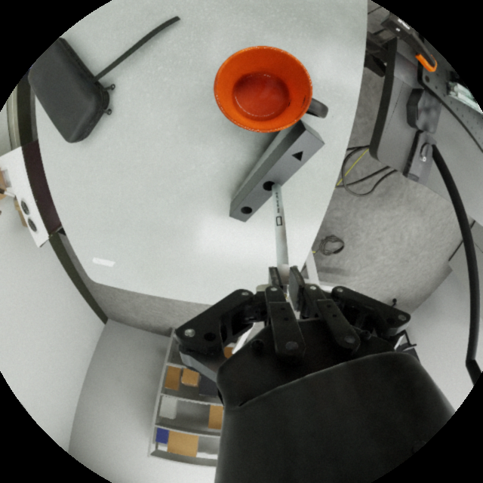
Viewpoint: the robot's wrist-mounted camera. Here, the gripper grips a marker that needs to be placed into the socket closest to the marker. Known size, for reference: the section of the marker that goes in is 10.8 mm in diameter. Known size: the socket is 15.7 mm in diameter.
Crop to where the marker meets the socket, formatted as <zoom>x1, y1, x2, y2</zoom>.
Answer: <zoom>220, 140, 320, 240</zoom>
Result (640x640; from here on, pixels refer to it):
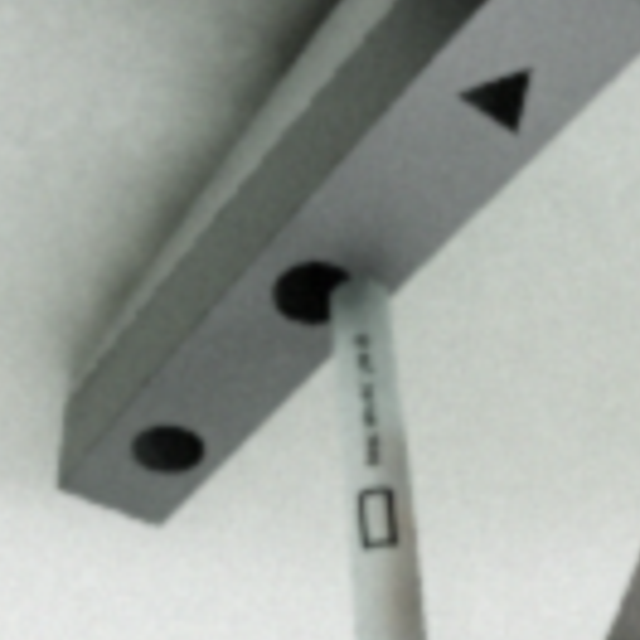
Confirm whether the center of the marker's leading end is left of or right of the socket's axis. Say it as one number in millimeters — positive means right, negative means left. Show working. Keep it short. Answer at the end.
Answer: Leading end at [358, 296], socket at [314, 293]
Gap along the axis ≈ 4.9 mm
Pushed straight in, it lands at [356, 278]
Its miss has a component of 43.4 px right
Scale that way ≈ 5.39 px/mm
Offset = 43.4 / 5.39 = 8.1 mm
Answer: 8.1
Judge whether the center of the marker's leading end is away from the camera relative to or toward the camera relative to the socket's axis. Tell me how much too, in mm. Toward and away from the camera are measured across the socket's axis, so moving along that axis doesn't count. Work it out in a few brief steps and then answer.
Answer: Leading end at [358, 296], socket at [314, 293]
Gap along the axis ≈ 4.9 mm
Pushed straight in, it lands at [356, 278]
Its miss has a component of 11.6 px toward the camera
Scale that way ≈ 4.01 px/mm
Offset = 11.6 / 4.01 = 2.9 mm
Answer: Toward, 2.9 mm
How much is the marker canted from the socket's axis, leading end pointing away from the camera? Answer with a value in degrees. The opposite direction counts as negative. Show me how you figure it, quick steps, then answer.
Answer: Leading end at [358, 296]
50 mm back along its center line: [381, 519]
If it were straight, that would be at [382, 512]
The difference has a component of 7.2 px away from the camera
At about 3.92 px/mm, that's 7.2 / 3.92 = 1.8 mm
Its back end leans asin(1.8 / 50) = 2° that way, so its leading end points toward the camera
Answer: -2
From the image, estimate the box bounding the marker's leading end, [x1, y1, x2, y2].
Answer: [328, 274, 388, 317]
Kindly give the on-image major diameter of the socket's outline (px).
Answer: 84 px
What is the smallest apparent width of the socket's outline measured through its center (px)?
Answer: 62 px
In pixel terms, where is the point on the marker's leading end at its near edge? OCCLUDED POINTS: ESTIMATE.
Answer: [356, 274]
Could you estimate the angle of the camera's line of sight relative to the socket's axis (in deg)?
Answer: 42°
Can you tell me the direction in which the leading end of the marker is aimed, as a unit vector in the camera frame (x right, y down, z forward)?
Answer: [0.04, -0.87, 0.49]
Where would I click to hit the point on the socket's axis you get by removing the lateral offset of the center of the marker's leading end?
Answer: [315, 311]
